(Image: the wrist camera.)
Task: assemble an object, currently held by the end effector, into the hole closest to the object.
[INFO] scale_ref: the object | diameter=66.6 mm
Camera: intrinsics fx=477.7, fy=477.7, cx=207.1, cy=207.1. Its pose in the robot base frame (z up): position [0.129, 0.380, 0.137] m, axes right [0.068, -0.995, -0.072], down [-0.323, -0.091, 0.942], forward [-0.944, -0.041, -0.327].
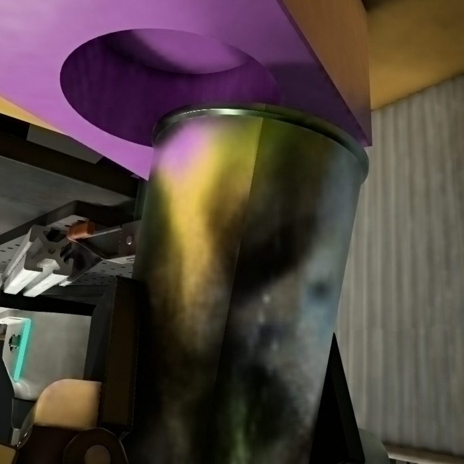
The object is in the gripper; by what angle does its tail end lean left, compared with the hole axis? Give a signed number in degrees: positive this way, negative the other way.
7
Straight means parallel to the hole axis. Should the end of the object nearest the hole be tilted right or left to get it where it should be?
left
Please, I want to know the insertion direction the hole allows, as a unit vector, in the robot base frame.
[0.00, 0.00, -1.00]
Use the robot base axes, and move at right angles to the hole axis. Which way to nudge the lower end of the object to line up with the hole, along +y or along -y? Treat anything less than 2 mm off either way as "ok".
+y
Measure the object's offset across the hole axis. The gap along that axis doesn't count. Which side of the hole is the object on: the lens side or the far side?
the far side
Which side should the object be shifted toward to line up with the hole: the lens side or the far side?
the lens side
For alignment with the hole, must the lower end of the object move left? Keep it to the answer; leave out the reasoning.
yes
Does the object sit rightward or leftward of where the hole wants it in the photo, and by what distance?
Rightward, 27.7 mm
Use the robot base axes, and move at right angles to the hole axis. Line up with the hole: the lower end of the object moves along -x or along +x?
+x
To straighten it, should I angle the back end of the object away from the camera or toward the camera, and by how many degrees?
Toward the camera, 2 degrees
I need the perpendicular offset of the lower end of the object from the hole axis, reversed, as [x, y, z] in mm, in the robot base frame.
[4.3, 28.0, 0.0]
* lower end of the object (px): (257, 158)
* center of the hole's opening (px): (171, 102)
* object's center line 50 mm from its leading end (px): (227, 318)
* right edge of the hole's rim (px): (280, 110)
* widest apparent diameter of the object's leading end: 219 px
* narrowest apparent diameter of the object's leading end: 90 px
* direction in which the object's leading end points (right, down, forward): [0.19, -0.94, 0.29]
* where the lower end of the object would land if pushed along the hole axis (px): (258, 118)
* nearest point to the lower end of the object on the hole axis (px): (167, 143)
